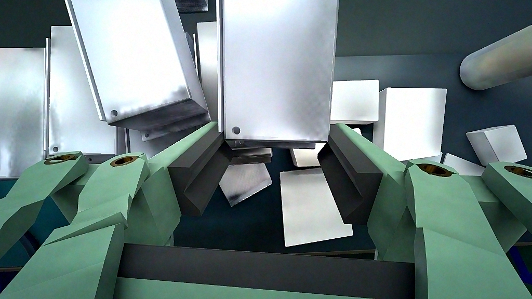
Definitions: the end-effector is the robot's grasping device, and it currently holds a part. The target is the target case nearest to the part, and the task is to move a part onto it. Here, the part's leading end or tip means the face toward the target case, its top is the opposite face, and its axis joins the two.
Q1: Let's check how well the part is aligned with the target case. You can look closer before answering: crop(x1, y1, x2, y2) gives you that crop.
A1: crop(130, 0, 420, 290)
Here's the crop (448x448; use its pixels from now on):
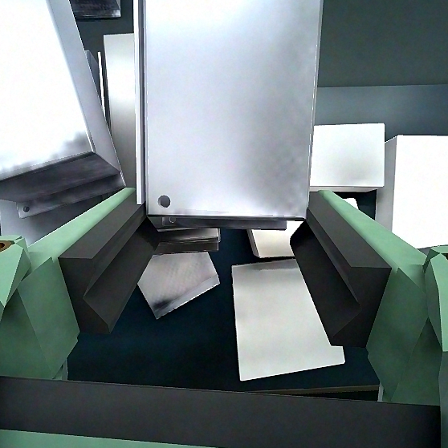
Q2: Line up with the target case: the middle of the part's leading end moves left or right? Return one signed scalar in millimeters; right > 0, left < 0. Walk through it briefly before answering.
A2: Leading end at [227, 93], target case at [160, 128]
Gap along the axis ≈ 25.1 mm
Pushed straight on, it lands at [223, 120]
Its miss has a component of 63.2 px right
Scale that way ≈ 2.01 px/mm
Offset = 63.2 / 2.01 = 31.4 mm
So: -31.4
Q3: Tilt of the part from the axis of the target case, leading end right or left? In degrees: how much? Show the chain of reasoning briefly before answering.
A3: Leading end at [227, 93]
30 mm back along its center line: [224, 54]
If it were straight, that would be at [235, 37]
The difference has a component of 12.3 px left
At about 3.43 px/mm, that's 12.3 / 3.43 = 3.6 mm
Its top leans asin(3.6 / 30) = 7° that way, so its leading end points right
So: Right, 7°
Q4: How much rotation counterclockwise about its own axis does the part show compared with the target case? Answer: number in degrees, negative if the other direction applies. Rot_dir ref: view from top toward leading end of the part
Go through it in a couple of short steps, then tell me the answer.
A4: Across its leading end, its midline runs from [161, 94] to [294, 92]
Matched to the target case, that would run from [162, 101] to [295, 84]
So it's rolled about 6° clockwise
So: -6
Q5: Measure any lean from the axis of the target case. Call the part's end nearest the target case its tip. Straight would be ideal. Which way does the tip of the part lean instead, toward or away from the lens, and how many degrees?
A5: Away from the lens, 8°
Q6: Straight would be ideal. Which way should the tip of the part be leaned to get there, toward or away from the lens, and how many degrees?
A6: Toward the lens, 8°
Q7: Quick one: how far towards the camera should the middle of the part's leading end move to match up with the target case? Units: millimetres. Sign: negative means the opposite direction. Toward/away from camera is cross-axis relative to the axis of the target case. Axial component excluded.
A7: 0.1
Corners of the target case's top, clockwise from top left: [101, 33], [202, 25], [220, 224], [116, 233]
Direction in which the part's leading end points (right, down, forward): [0.08, -0.14, 0.99]
